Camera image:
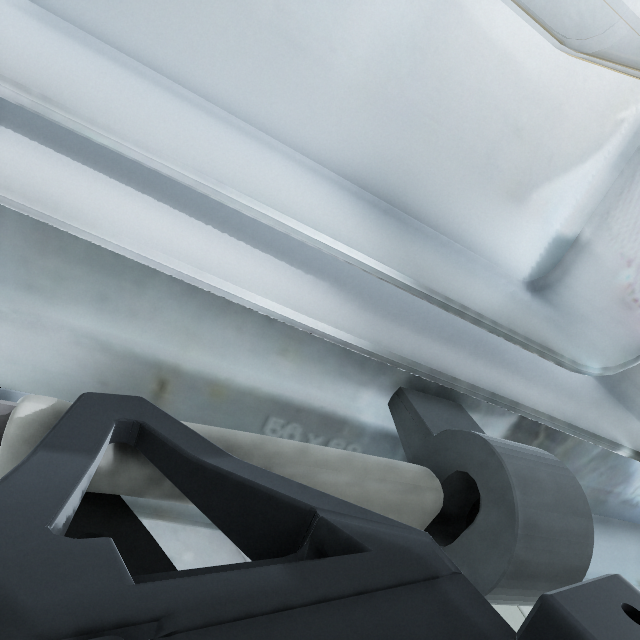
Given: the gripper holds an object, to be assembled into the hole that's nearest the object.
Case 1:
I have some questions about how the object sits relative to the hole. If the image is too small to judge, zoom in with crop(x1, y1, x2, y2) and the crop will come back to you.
crop(350, 390, 560, 600)
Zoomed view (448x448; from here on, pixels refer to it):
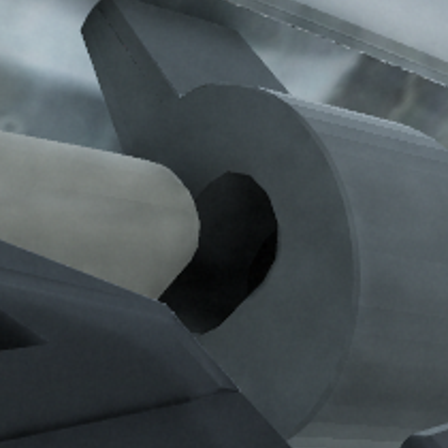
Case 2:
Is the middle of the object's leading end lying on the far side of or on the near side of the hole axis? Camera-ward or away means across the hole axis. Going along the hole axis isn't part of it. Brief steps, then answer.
Leading end at (167, 247), hole at (212, 254)
Gap along the axis ≈ 2.0 mm
Pushed straight in, it lands at (177, 249)
Its miss has a component of 35.0 px to the far side
Scale that way ≈ 4.81 px/mm
Offset = 35.0 / 4.81 = 7.3 mm
So: far side
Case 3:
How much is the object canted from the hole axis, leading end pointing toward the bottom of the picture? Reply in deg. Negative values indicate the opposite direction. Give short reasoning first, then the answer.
Leading end at (167, 247)
20 mm back along its center line: (58, 229)
If it were straight, that would be at (60, 230)
The difference has a component of 0.6 px toward the top of the picture
At about 7.47 px/mm, that's 0.6 / 7.47 = 0.1 mm
Its back end leans asin(0.1 / 20) = 0° that way
So: 0
